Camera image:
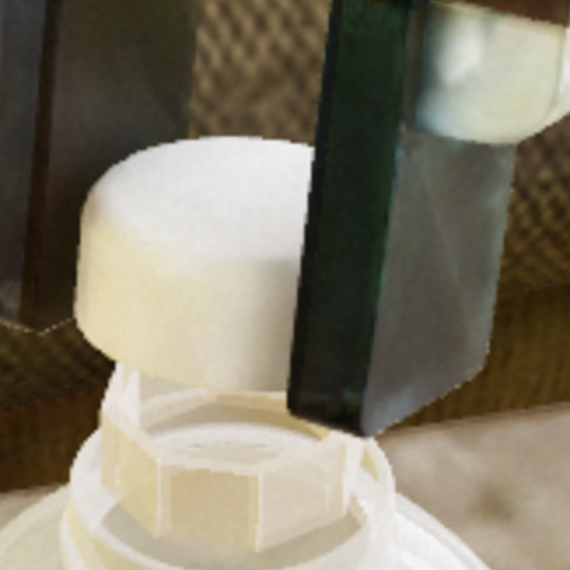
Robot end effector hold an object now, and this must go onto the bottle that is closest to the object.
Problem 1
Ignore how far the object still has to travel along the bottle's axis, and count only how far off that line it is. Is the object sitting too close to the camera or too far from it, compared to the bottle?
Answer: Too far

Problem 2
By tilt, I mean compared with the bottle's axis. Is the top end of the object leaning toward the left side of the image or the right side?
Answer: Right side

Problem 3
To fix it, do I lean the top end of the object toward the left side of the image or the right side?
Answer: Left side

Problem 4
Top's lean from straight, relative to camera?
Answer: 11° away from the camera.

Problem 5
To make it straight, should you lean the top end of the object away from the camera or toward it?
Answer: toward

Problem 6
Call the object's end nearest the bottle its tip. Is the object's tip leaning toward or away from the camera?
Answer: It's leaning toward the camera.
